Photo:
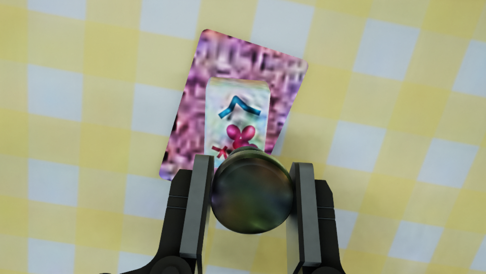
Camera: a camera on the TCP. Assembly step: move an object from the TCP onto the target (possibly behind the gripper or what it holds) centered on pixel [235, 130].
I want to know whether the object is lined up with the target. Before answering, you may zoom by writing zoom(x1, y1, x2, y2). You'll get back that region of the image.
zoom(130, 60, 340, 270)
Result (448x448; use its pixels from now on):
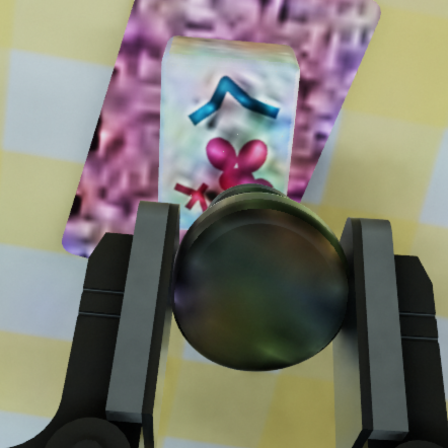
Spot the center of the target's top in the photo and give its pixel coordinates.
(226, 149)
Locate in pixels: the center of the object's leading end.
(253, 233)
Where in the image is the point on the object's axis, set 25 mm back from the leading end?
(257, 283)
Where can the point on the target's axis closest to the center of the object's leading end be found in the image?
(225, 204)
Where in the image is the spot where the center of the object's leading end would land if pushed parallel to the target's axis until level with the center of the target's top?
(250, 174)
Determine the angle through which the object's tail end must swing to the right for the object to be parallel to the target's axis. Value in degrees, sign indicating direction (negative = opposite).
+0.1
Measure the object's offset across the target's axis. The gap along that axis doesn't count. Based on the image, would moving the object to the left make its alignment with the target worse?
No
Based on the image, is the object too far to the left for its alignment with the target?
No
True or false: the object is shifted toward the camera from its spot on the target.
False
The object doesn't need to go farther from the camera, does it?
No, it doesn't.
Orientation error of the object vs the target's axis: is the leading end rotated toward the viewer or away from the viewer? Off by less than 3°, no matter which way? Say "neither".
Away
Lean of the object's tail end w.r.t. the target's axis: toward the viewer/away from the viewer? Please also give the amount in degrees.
Toward, 5.8°
